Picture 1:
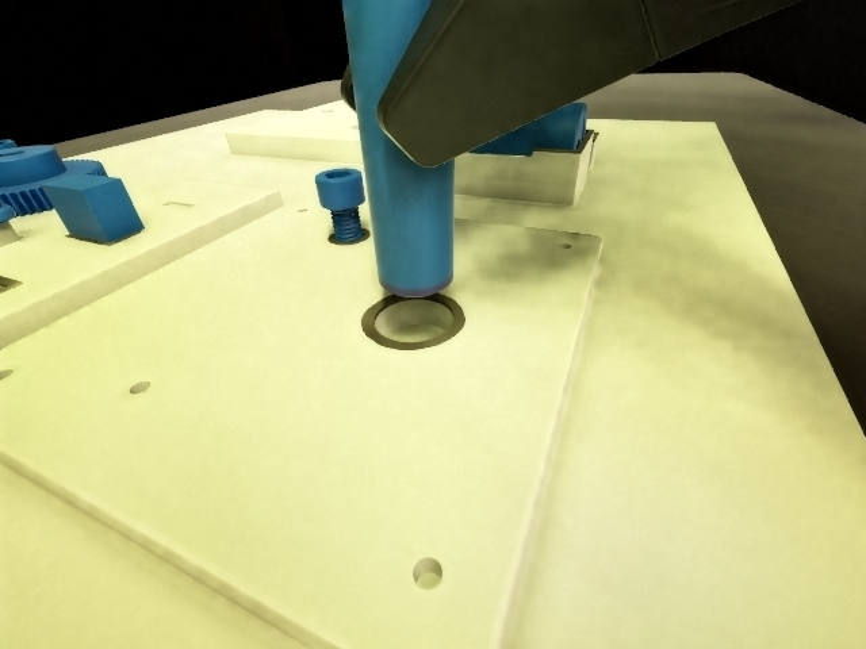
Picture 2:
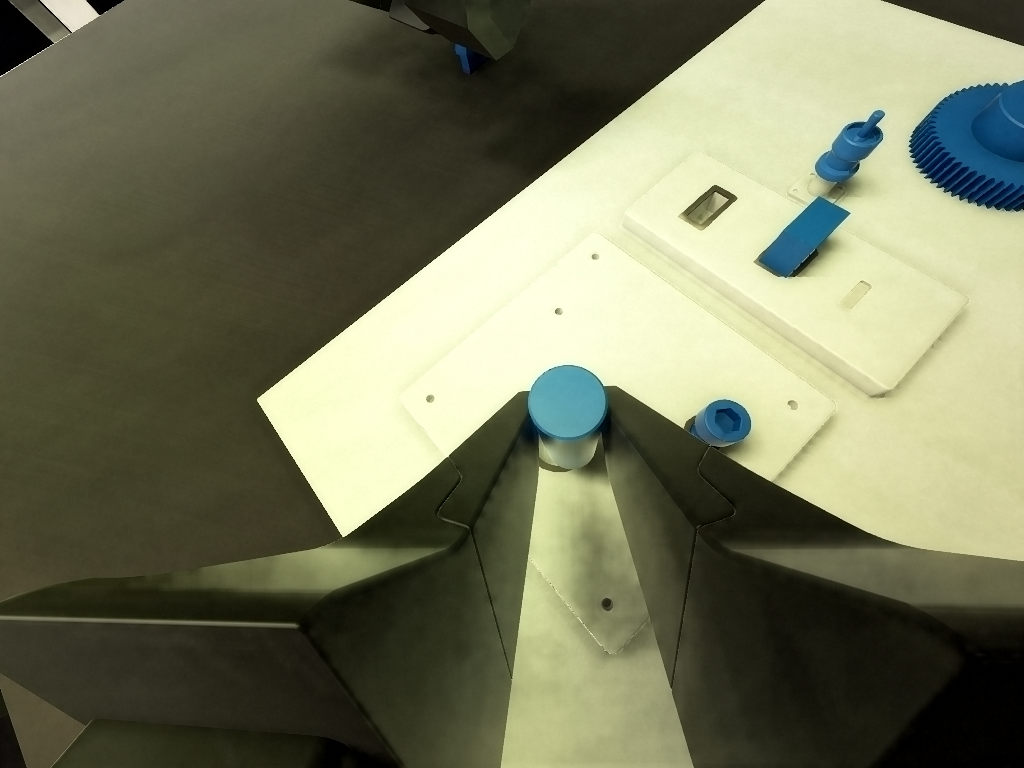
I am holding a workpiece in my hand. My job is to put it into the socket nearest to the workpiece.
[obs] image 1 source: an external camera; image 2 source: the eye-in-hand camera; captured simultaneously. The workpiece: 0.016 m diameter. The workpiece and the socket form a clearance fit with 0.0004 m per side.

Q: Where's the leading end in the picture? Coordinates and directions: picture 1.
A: (416, 277)

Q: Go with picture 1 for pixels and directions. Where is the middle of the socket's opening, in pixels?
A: (414, 317)

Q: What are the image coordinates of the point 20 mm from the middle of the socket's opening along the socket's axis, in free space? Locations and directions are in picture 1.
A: (406, 229)

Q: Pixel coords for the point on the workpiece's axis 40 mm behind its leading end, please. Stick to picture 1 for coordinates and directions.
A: (402, 53)

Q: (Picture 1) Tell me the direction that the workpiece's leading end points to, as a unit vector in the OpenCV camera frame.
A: [0.03, 0.78, 0.63]

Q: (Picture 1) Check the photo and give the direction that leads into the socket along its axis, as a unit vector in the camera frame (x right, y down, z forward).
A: [0.05, 0.81, 0.59]

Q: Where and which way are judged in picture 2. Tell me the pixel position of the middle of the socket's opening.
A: (557, 441)

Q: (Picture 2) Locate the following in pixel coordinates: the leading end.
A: (570, 444)

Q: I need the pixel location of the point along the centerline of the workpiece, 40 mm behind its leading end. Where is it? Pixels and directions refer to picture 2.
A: (568, 412)

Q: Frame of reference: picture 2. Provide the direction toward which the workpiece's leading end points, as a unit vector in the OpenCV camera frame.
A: [0.17, 0.34, 0.93]

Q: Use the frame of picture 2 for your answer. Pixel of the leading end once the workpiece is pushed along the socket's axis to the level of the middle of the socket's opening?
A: (569, 448)

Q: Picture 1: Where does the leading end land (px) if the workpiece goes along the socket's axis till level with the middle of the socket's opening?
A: (418, 304)

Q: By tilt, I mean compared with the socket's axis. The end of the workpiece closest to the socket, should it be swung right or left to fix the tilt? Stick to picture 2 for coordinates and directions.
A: It should be swung left.

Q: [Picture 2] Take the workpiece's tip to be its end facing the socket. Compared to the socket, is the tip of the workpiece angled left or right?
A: Right.

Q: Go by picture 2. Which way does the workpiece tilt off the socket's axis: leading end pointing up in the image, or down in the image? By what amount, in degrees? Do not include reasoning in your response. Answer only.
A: Down, 0.2 degrees

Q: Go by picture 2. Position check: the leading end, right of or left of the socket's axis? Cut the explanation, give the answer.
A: Right

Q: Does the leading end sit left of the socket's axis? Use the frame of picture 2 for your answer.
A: No

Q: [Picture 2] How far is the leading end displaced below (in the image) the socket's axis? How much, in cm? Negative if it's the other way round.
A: 0.3

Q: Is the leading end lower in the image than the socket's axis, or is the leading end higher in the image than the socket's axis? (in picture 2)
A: Lower

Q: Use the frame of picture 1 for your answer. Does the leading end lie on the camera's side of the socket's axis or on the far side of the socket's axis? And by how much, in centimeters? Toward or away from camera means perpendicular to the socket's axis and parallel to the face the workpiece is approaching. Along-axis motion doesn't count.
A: Far side, 0.5 cm

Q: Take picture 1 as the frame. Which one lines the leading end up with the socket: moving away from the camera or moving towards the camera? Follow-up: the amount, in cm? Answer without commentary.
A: Towards, 0.5 cm
